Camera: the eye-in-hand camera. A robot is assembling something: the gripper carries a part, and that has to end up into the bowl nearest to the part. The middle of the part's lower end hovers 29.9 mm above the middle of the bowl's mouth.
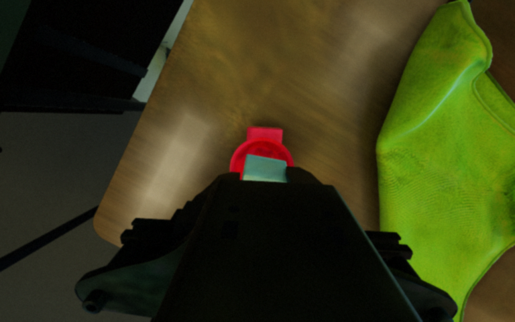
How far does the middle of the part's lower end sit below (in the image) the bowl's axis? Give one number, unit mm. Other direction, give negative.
-4.3
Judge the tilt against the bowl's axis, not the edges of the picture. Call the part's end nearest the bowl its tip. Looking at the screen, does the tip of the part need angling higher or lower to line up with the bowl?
Lower
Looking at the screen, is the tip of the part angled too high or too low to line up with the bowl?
Too high
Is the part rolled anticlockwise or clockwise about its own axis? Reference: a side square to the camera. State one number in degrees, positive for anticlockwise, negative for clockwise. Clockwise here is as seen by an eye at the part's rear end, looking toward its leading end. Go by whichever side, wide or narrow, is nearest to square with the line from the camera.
-12
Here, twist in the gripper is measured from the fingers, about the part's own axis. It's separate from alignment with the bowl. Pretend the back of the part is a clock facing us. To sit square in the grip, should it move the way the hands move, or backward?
It should move backward, 8°.
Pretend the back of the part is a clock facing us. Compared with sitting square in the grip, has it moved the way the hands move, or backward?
It has moved the way the hands move, 8°.
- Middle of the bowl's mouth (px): (261, 169)
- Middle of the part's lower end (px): (262, 174)
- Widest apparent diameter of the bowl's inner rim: 58 px
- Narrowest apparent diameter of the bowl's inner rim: 56 px
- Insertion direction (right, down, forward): [0.01, -0.19, 0.98]
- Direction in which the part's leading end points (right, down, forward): [0.02, -0.46, 0.89]
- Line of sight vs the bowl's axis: 13 degrees
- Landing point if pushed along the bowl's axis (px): (262, 163)
